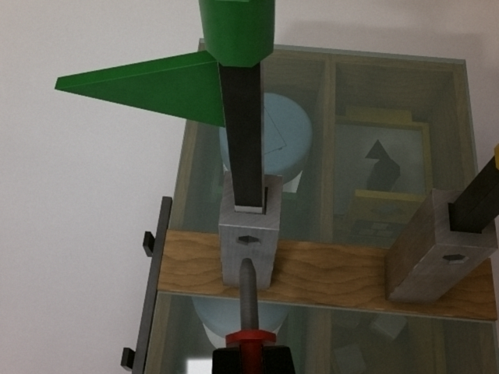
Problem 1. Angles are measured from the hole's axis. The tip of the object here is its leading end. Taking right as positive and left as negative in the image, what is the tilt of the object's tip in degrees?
-7°
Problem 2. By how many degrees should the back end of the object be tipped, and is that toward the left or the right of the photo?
7°, toward the left.
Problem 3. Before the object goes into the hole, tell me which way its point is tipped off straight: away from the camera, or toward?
Away
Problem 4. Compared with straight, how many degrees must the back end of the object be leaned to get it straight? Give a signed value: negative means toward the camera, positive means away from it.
+4°
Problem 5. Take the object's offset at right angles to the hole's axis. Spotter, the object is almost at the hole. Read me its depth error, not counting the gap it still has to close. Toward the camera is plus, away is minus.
-6.0 mm
